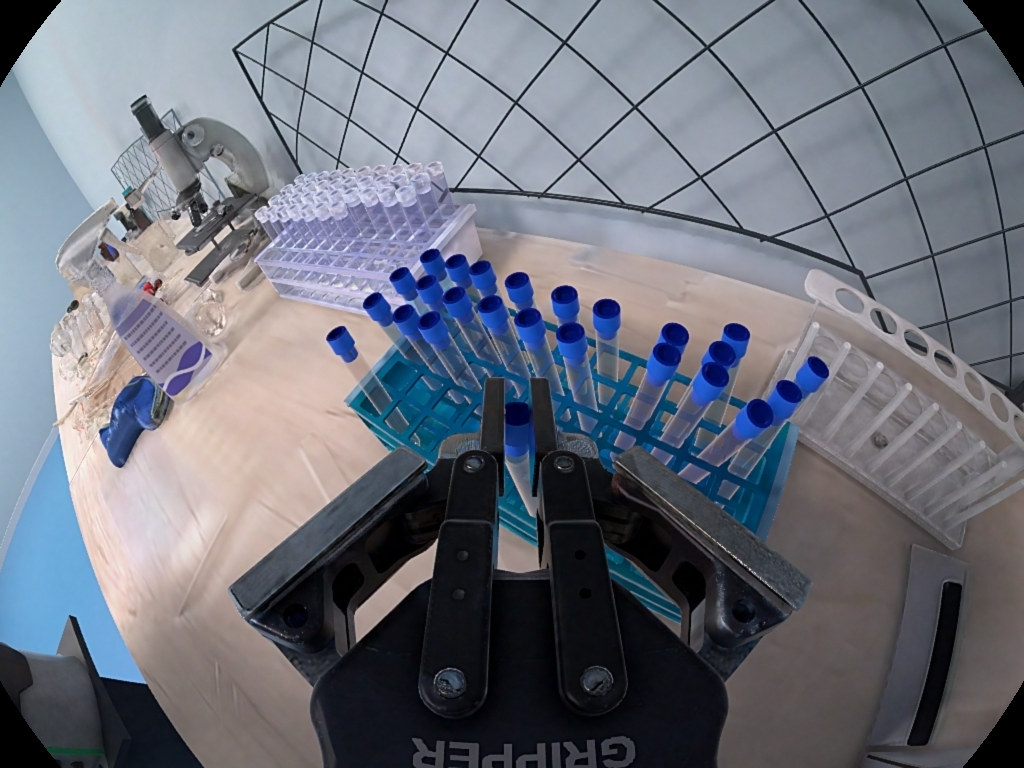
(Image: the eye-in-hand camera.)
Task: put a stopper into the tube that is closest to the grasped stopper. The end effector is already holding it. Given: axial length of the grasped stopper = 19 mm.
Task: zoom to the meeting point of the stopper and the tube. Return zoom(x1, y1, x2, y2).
zoom(480, 390, 580, 490)
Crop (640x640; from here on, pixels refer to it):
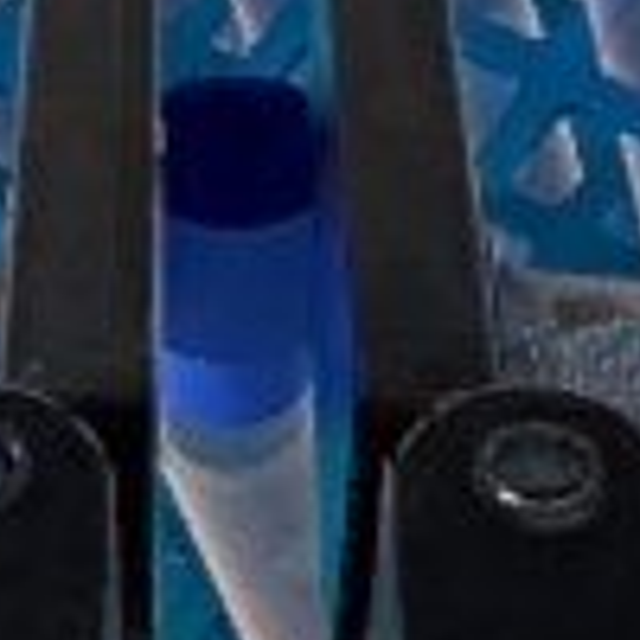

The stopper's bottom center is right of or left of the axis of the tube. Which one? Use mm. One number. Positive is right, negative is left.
0.4

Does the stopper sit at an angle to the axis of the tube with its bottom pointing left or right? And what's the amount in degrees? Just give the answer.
Left, 14.5 deg

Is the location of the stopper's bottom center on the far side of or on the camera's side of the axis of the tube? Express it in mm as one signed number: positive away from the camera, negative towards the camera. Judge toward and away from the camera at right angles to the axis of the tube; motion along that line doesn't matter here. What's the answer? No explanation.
-0.5

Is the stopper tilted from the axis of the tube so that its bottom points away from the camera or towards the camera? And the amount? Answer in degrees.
Towards, 13.8 deg

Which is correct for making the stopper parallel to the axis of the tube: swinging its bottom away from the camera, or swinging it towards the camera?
Away
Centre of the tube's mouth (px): (233, 399)
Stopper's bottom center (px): (232, 376)
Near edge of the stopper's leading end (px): (259, 434)
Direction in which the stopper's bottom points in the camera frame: [0.00, 0.79, 0.61]
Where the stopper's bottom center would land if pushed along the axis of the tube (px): (242, 403)
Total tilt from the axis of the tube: 19.9 deg
